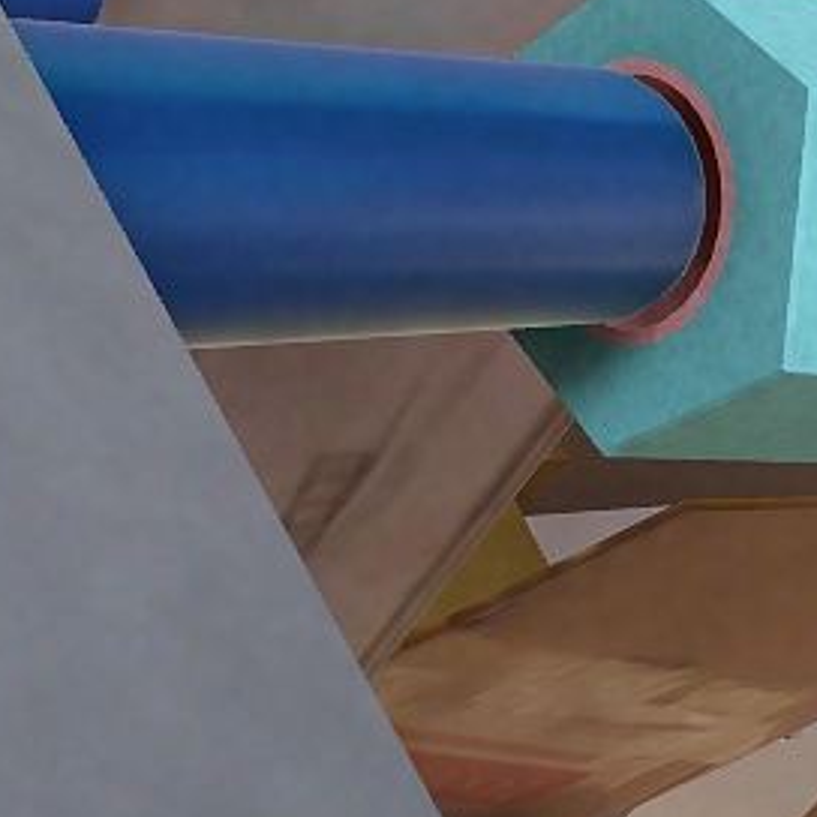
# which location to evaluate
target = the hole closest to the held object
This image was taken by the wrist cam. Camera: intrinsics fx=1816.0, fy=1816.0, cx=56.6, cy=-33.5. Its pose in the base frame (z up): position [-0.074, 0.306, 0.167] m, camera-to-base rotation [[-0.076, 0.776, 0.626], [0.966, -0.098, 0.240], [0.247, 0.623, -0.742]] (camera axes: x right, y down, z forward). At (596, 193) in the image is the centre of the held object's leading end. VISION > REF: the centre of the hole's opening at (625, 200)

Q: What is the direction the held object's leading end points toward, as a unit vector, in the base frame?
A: [0.40, 0.89, -0.22]
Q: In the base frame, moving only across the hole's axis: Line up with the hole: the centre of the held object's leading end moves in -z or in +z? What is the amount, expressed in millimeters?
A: -z, 1 mm
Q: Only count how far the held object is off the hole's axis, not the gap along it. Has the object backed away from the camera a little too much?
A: No
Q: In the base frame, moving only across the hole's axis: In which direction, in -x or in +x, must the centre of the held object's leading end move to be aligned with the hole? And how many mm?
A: +x, 1 mm
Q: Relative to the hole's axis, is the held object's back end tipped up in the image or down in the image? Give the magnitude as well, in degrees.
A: down, 3°
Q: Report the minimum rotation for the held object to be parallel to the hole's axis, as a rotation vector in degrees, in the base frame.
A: [12, -4, 7]
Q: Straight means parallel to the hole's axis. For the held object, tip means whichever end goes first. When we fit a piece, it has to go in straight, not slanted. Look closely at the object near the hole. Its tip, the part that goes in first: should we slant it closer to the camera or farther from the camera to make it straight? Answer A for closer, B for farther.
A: A
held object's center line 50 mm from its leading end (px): (197, 189)
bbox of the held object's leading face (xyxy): [493, 68, 709, 322]
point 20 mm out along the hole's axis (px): (451, 182)
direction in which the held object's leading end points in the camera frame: [0.78, 0.08, 0.63]
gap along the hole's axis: 5 mm
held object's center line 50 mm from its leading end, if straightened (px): (107, 143)
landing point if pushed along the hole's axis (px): (639, 198)
